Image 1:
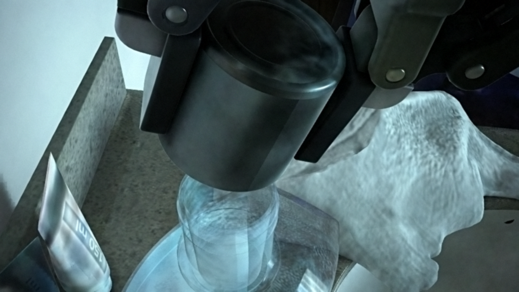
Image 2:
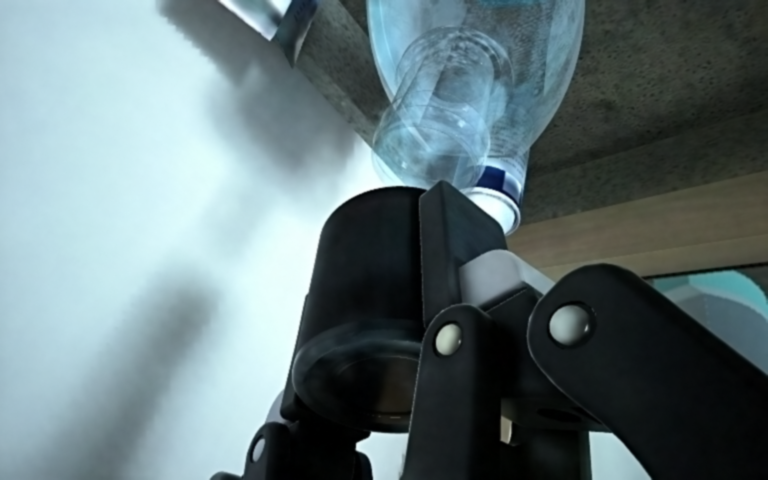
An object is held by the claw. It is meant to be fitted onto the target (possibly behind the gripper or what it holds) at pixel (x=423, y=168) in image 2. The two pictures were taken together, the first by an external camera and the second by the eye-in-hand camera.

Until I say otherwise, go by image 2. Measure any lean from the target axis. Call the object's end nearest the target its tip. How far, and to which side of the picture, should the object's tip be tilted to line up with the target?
11° to the right

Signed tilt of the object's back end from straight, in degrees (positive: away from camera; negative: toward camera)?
-15°

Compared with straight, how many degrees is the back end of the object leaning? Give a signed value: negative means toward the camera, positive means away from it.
-15°

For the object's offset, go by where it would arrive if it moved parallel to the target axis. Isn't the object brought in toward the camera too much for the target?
No

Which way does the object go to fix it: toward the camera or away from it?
Toward the camera, 1 mm.
